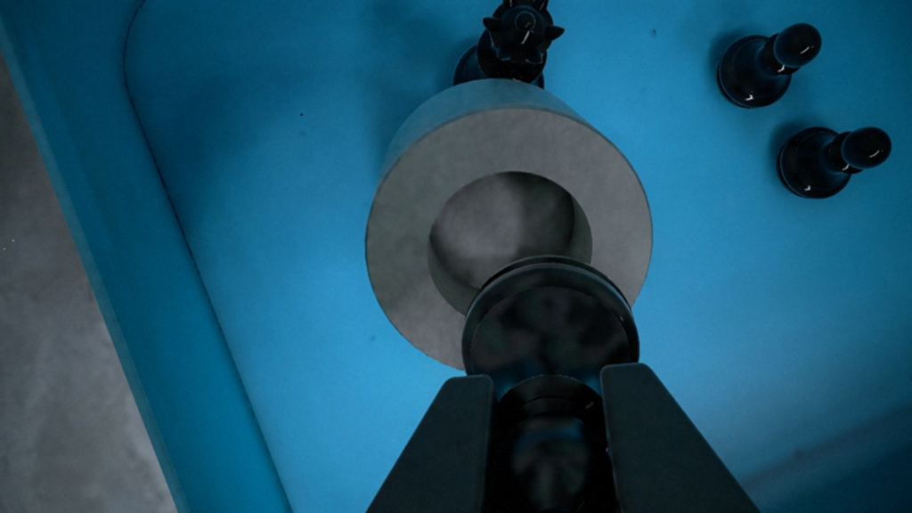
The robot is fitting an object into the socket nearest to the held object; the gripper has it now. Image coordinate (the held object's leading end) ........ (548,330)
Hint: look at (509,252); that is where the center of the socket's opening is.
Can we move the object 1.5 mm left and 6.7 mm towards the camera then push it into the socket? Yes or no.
No. Tilt the object's tail end 7° right and 3° away from the camera, pivoting on its leading end. Then make that move, and slide it straight in.
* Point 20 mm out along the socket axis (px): (530,321)
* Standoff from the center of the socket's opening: 10.6 mm
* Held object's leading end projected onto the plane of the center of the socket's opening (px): (535,293)
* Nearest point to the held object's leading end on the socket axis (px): (519,284)
